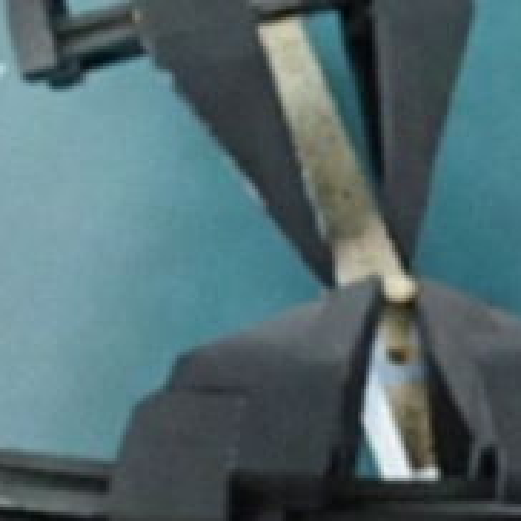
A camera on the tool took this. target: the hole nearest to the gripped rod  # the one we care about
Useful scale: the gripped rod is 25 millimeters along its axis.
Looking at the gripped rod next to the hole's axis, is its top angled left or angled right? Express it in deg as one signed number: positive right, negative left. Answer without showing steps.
0

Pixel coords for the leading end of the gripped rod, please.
[395, 338]

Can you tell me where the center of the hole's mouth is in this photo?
[400, 352]

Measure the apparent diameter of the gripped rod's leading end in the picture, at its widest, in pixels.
31 px

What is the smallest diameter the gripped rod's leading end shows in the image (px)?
27 px

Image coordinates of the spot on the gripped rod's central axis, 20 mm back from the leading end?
[398, 299]

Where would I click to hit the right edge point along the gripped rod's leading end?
[410, 340]

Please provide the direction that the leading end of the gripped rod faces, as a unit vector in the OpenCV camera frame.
[0.00, 0.53, 0.85]

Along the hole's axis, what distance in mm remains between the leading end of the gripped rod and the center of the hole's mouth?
5.7 mm

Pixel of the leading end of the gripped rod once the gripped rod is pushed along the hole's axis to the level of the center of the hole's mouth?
[394, 348]

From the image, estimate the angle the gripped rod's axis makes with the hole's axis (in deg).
1°
